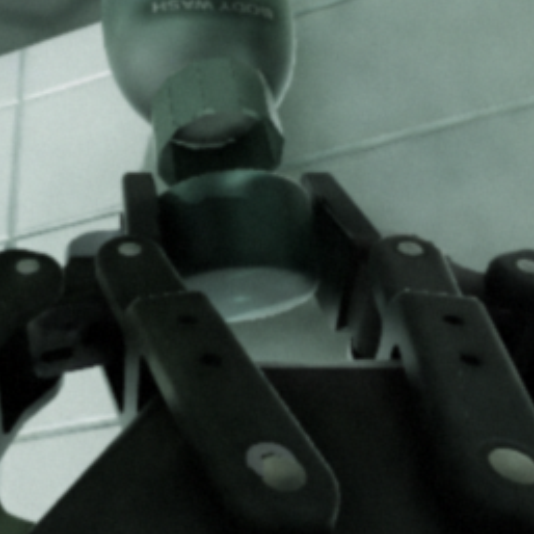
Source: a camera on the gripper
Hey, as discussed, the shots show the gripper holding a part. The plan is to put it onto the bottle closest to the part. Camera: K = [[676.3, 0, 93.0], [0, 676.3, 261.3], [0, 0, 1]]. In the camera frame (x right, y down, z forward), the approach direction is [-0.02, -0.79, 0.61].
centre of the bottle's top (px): [219, 157]
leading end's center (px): [227, 206]
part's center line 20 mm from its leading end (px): [235, 283]
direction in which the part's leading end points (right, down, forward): [0.00, -0.90, 0.43]
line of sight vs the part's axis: 61°
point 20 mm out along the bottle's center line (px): [230, 215]
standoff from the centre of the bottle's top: 0.0186 m
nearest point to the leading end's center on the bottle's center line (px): [229, 210]
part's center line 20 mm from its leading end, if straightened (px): [240, 273]

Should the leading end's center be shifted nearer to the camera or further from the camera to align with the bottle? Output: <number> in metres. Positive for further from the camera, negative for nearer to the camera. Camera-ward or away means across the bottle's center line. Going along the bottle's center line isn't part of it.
0.0018

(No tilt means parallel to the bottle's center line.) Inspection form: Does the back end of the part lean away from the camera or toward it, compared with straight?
The back end leans 12° away from the camera.

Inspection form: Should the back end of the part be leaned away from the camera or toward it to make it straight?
The back end should be leaned 12° toward the camera.
